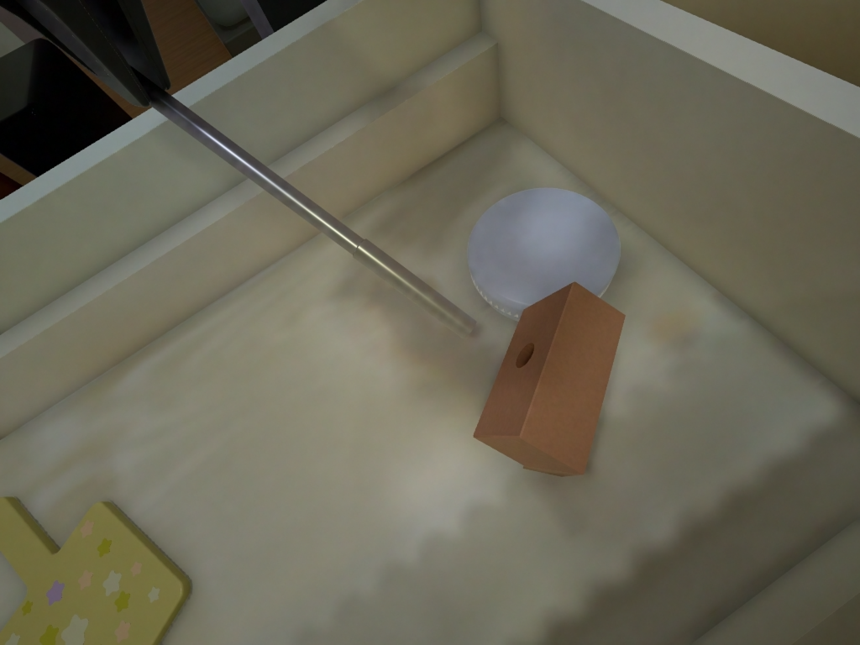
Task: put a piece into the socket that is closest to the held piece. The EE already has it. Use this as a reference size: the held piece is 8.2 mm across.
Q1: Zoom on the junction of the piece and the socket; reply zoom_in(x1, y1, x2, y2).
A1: zoom_in(340, 230, 550, 440)
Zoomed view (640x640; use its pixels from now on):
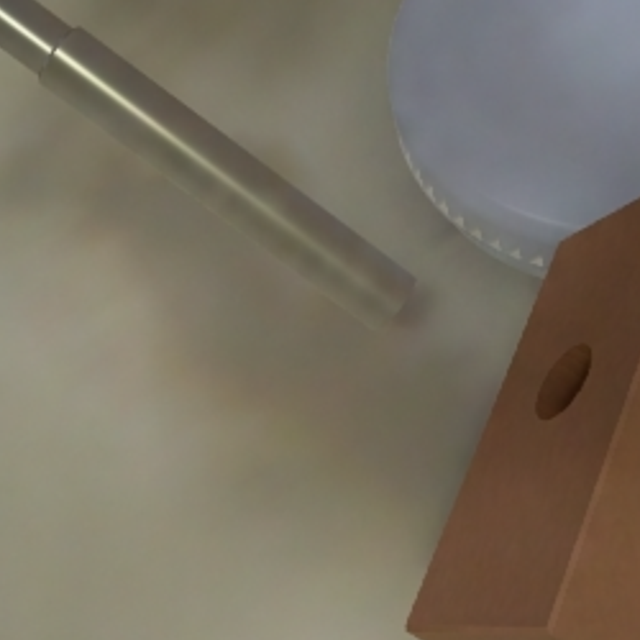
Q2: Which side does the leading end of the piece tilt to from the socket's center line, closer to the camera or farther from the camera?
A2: closer
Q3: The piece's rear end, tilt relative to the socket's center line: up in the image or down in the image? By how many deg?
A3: 5° up
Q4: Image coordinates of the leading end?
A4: [395, 304]
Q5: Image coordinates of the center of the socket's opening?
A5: [563, 381]
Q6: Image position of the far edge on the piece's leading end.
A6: [389, 300]
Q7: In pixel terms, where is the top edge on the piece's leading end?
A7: [415, 276]
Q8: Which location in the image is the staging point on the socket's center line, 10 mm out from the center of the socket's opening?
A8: [498, 342]
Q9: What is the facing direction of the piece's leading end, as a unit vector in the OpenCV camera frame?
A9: [0.80, 0.59, 0.10]
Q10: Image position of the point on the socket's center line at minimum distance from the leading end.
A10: [403, 283]
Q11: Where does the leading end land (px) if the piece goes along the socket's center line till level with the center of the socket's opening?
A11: [557, 403]
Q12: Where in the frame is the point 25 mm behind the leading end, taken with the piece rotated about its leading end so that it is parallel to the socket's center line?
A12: [219, 196]
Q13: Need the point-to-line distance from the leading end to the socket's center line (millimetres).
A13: 3.4
